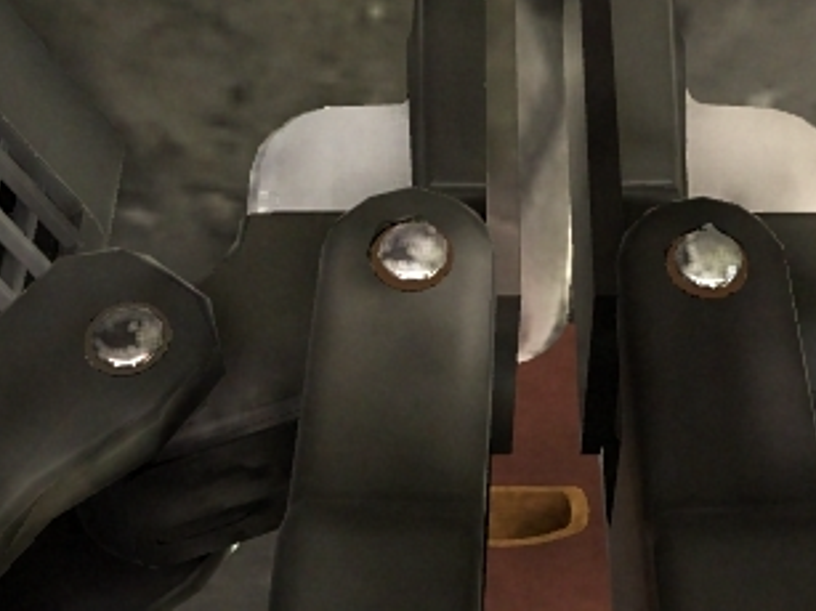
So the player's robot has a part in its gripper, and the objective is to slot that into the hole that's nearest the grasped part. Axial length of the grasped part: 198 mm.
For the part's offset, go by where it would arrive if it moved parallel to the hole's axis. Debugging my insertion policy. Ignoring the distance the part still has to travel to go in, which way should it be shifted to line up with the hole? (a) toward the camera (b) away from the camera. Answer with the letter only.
b

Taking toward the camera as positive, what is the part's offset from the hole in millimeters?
1.6 mm

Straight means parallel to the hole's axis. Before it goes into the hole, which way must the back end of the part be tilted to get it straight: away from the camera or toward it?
The back end must be tilted 12° away from the camera.

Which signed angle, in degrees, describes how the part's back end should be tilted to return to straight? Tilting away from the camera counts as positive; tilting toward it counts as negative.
+12°
